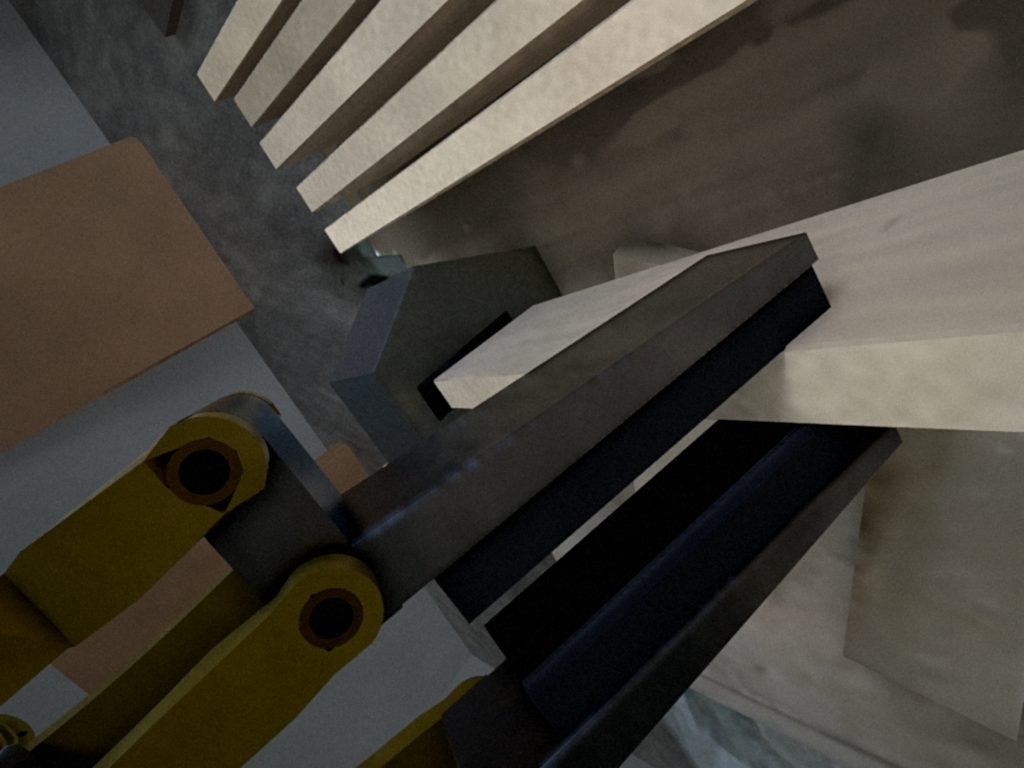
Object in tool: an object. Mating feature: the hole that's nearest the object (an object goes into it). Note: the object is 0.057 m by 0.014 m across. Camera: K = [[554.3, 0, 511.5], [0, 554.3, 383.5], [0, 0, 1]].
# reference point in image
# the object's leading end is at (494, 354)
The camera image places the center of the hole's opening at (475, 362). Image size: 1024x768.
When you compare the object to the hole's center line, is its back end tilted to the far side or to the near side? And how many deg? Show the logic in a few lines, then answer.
Leading end at (494, 354)
50 mm back along its center line: (554, 344)
If it were straight, that would be at (579, 337)
The difference has a component of 23.0 px to the near side
At about 2.04 px/mm, that's 23.0 / 2.04 = 11.3 mm
Its back end leans asin(11.3 / 50) = 13° that way, so its leading end points to the far side
Final answer: near side, 13 degrees
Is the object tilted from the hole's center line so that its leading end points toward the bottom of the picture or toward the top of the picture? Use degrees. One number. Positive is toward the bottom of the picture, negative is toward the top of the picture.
-1
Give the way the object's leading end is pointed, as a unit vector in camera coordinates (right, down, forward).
[-0.44, 0.02, 0.90]
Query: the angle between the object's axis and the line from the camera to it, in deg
25 degrees
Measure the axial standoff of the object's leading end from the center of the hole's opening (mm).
14.4 mm
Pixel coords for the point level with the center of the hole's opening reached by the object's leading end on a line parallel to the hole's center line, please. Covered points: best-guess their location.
(474, 358)
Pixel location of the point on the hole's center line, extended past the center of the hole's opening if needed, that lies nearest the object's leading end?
(494, 359)
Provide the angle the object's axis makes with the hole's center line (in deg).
13 degrees
